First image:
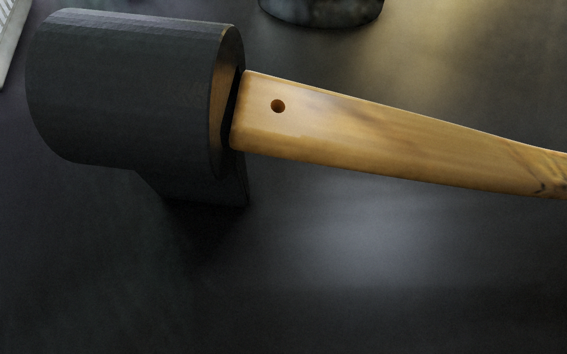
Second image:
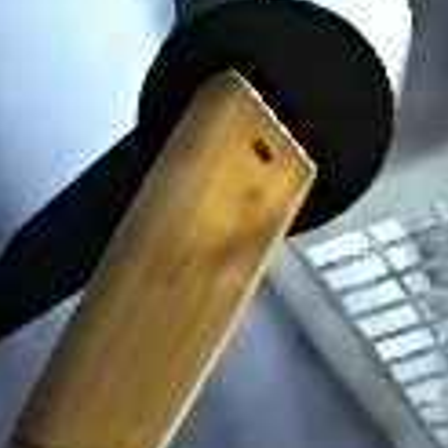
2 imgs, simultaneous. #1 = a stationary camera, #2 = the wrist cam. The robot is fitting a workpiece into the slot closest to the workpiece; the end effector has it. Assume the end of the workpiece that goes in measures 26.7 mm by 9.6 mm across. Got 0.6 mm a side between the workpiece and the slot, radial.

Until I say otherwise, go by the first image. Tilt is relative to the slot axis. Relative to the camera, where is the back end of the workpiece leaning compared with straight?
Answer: Away from the camera

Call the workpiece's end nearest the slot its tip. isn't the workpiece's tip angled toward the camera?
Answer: yes

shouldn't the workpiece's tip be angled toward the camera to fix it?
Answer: no

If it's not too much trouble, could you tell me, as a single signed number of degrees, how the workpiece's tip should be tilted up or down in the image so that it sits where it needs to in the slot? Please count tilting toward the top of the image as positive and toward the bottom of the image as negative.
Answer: -4.4°

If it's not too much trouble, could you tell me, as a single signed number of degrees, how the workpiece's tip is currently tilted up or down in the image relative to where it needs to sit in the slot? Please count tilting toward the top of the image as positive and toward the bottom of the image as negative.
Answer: +4.4°
